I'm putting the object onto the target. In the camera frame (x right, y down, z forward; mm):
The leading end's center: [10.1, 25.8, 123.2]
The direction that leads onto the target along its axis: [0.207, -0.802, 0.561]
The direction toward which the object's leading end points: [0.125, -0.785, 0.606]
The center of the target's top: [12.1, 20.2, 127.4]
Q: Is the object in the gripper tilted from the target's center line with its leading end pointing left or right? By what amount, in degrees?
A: 4.7° left
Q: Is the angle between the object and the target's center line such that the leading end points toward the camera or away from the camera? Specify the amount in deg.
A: 2.7° away
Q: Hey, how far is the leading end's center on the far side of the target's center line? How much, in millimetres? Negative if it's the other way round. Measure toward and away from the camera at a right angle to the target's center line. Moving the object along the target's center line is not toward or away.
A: 0
